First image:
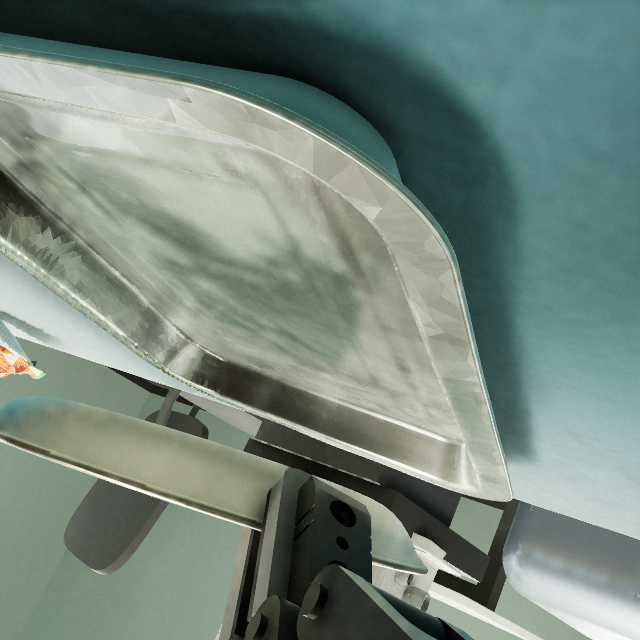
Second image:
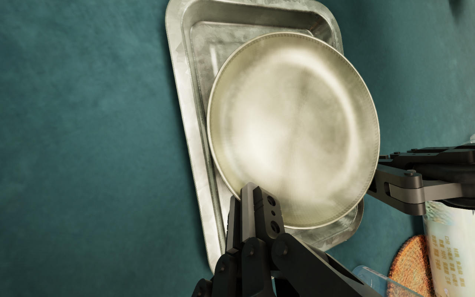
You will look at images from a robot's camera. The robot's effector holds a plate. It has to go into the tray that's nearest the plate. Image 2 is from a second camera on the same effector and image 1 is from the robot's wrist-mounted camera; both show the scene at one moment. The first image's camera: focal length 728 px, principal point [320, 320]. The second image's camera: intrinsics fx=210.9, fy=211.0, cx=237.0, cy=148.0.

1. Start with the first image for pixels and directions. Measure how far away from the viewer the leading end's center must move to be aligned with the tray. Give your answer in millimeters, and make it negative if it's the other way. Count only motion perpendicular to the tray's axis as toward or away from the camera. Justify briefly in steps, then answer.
The first image: leading end at [217, 447], tray at [221, 332]
The second image: leading end at [293, 130], tray at [285, 131]
Let g be the gap along the axis, d the offset away from the first image's camera, and s the offset to the right in the first image
s ≈ 15.2 mm
In the first image it looks 31.2 mm out along the axis: 0.98 g + 0.21 d - 0.01 s = 31.2
In the second image it looks 0.2 mm across the axis (down is positive): -0.87 d - 0.5 s = 0.2
Solving: g = 33.9 mm, d = -9.0 mm
Answer: 9.0
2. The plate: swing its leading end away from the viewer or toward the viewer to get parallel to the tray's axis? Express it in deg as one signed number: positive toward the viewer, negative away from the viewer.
-2
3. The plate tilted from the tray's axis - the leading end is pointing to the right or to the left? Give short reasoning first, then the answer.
Leading end at [217, 447]
10 mm back along its center line: [206, 480]
If it were straight, that would be at [202, 478]
The difference has a component of 4.7 px to the right
At about 3.37 px/mm, that's 4.7 / 3.37 = 1.4 mm
Its rear end leans asin(1.4 / 10) = 8° that way, so its leading end points to the left
Answer: Left
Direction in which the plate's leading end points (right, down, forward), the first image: [0.29, -0.93, 0.24]
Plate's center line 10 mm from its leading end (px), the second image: [301, 127]
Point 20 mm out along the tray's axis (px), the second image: [299, 129]
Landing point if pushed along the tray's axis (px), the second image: [269, 134]
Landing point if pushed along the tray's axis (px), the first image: [266, 348]
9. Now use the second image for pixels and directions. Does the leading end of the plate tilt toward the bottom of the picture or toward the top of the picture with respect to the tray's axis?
Down
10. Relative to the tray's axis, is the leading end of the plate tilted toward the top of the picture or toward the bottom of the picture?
Down
